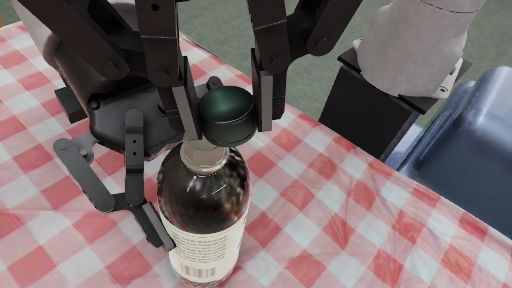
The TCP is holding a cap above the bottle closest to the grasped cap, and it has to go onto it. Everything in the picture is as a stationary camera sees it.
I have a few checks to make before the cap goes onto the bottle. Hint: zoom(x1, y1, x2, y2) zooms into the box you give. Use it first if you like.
zoom(130, 80, 280, 230)
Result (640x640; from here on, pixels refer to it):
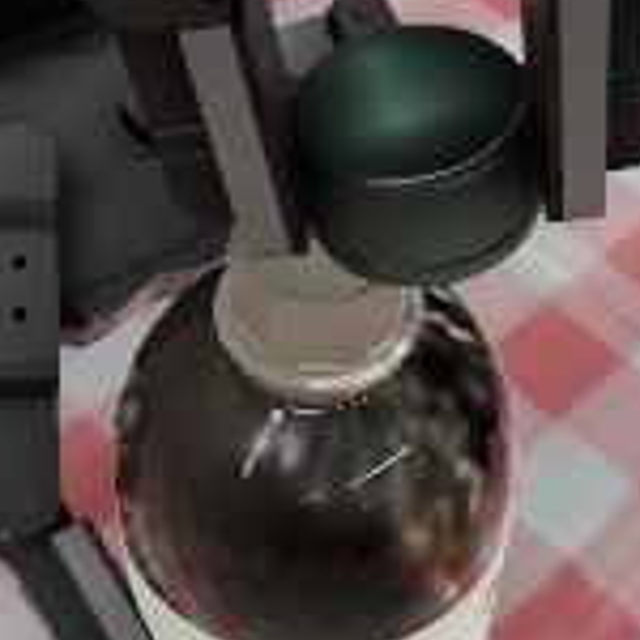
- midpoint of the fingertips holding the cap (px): (417, 150)
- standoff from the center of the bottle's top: 8 mm

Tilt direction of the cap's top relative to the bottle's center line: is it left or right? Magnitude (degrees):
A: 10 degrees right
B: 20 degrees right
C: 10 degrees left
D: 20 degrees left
C

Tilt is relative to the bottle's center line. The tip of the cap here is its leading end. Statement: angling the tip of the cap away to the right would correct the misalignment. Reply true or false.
false
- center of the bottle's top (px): (321, 233)
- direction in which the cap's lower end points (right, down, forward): [0.04, 0.65, 0.76]
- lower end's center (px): (425, 199)
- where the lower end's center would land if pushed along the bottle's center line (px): (421, 241)
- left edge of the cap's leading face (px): (308, 205)
